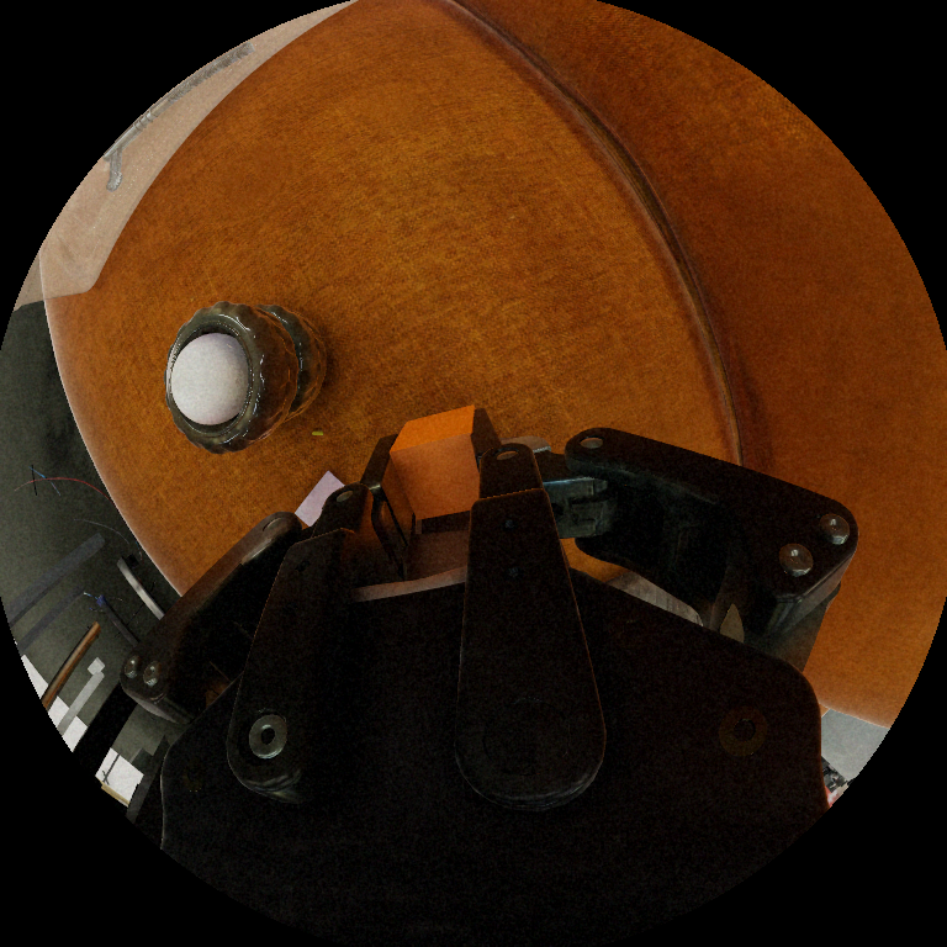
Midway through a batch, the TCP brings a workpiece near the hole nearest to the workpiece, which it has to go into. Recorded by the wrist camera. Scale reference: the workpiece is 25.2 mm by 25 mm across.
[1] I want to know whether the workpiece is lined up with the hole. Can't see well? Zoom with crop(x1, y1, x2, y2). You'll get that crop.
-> crop(330, 390, 540, 600)
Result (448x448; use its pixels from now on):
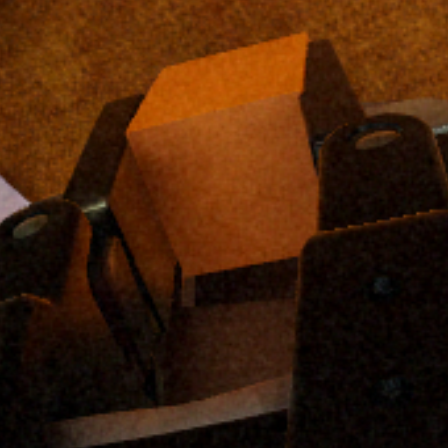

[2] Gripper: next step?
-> Tilt the workpiece's back end 12 degrees right and 10 degrees to the near side, pivoting on its leading end. Roll it 6 degrees counterclockwise, as seen from its back end. Move the workpiece 2 mm to the far side. Then push it straight in.

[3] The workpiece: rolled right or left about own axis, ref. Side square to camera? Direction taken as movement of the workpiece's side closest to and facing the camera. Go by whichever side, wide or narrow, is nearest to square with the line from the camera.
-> left
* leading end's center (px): (269, 218)
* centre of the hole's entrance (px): (268, 237)
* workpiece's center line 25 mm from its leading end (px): (223, 78)
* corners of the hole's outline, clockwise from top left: (185, 190), (342, 177), (369, 291), (180, 307)
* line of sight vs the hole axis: 48 degrees
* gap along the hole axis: 6 mm
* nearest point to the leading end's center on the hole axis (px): (266, 211)
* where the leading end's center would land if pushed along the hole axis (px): (271, 244)
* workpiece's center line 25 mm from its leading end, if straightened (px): (259, 84)
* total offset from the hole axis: 2 mm
